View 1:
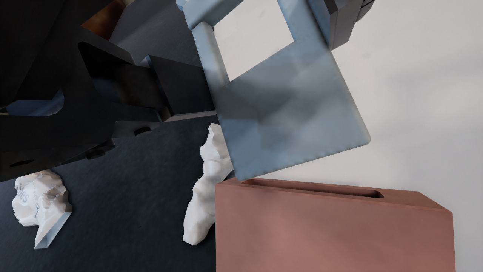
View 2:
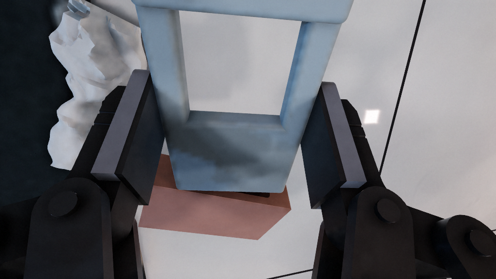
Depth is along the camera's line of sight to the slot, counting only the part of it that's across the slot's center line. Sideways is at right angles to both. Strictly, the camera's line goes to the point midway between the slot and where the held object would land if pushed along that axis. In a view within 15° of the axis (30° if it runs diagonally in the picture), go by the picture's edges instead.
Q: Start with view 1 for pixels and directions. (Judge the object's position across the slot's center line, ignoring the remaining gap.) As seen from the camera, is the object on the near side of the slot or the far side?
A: near

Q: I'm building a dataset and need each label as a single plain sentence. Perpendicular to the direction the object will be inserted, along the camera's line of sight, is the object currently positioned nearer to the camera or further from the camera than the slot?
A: It is positioned nearer to the camera.

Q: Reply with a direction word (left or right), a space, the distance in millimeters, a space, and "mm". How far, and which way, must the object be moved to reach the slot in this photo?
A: right 2.4 mm

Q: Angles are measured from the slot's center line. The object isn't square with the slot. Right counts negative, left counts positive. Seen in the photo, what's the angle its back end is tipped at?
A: 19°

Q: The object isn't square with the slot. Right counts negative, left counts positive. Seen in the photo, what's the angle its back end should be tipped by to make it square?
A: -19°

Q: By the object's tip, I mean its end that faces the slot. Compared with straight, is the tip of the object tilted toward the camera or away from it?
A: The tip is tilted 4° toward the camera.
